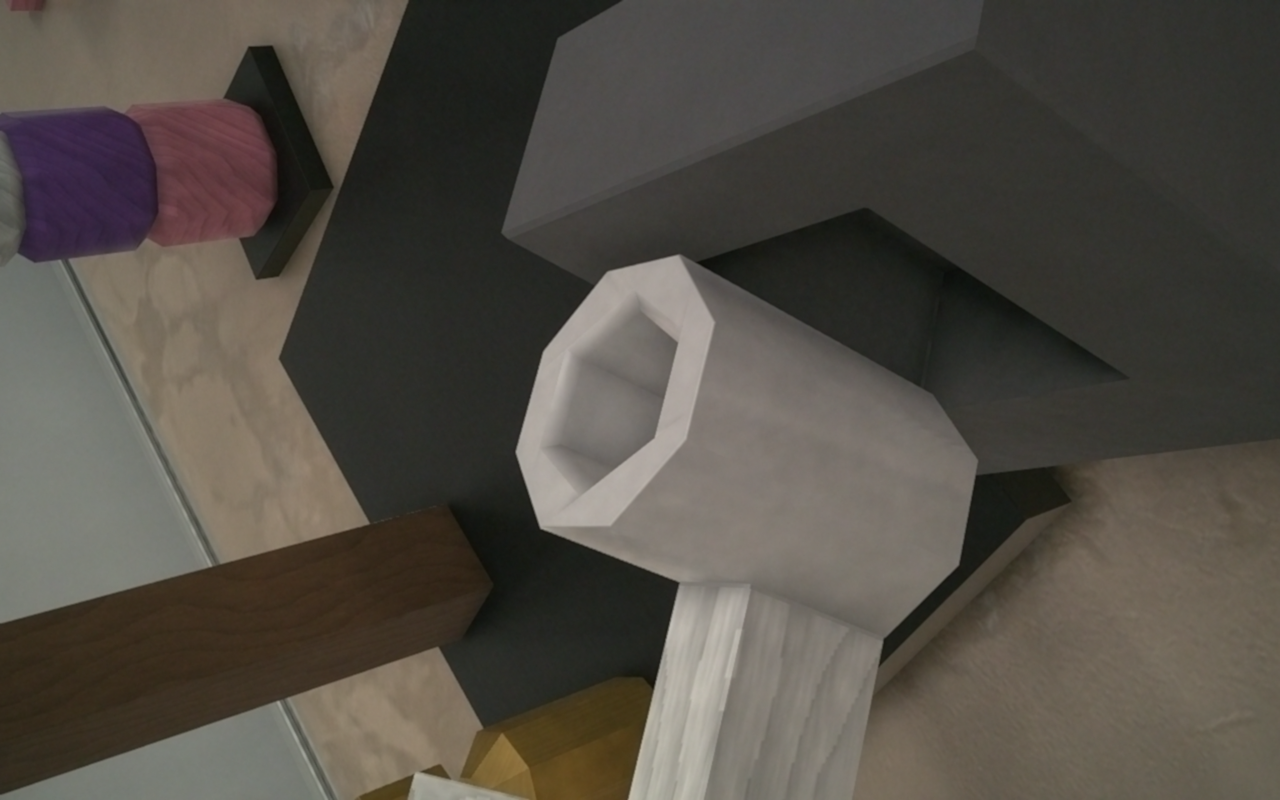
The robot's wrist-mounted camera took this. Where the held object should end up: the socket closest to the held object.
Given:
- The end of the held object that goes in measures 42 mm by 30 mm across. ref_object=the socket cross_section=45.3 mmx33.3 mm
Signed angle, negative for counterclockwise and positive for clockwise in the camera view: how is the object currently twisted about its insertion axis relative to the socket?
2°
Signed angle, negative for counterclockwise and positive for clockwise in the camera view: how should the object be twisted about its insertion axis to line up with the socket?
-2°
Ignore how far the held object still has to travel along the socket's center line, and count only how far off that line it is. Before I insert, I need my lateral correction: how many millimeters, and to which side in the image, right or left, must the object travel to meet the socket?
13 mm, right
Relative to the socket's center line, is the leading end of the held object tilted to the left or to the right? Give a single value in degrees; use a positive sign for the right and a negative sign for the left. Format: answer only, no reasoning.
1
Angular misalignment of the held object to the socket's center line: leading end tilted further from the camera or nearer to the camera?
nearer
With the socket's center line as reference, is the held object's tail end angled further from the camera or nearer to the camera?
further
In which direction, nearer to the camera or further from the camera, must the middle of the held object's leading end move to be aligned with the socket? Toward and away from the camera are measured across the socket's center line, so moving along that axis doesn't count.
further
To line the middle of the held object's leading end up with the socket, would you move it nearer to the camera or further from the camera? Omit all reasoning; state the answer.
further
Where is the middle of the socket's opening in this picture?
[895, 325]
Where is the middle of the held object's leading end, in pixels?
[777, 335]
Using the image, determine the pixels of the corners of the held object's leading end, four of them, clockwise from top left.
[598, 271], [686, 251], [944, 394], [850, 403]
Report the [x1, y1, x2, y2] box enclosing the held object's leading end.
[598, 251, 944, 403]
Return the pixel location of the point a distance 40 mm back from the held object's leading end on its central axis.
[699, 673]
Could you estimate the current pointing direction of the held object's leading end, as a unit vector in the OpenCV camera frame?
[0.24, -0.93, 0.27]
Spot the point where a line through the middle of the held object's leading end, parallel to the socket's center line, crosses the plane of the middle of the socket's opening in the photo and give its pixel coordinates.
[785, 295]
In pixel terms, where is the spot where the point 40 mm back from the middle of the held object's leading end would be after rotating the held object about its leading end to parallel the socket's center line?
[704, 672]
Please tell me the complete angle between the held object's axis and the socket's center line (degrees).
3°
